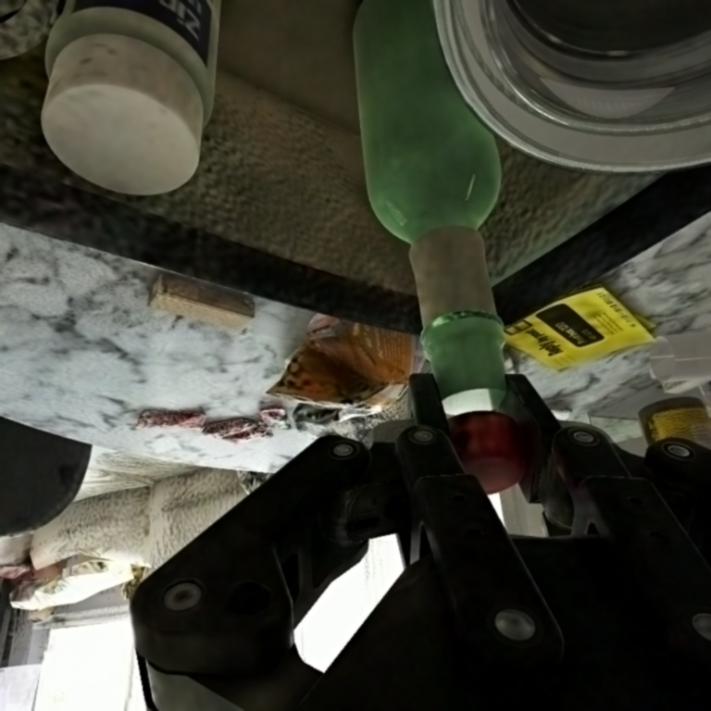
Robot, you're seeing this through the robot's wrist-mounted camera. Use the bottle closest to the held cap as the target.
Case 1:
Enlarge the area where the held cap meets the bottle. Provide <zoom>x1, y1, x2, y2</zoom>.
<zoom>360, 350, 550, 540</zoom>
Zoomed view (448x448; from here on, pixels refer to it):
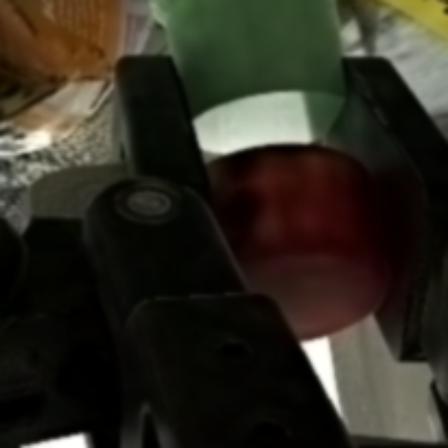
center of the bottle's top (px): (268,124)
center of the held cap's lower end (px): (269,199)
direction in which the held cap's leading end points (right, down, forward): [-0.01, -0.76, 0.65]
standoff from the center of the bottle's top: 12.4 mm
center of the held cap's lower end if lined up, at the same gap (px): (284,218)
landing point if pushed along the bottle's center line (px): (252,101)

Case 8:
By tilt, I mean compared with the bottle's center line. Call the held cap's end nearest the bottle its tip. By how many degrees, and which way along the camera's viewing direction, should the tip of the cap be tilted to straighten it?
15° toward the camera

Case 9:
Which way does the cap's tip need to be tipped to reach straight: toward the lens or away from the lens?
Toward the lens, by 15°.

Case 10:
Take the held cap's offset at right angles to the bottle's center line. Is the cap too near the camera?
Yes

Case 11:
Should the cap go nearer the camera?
No
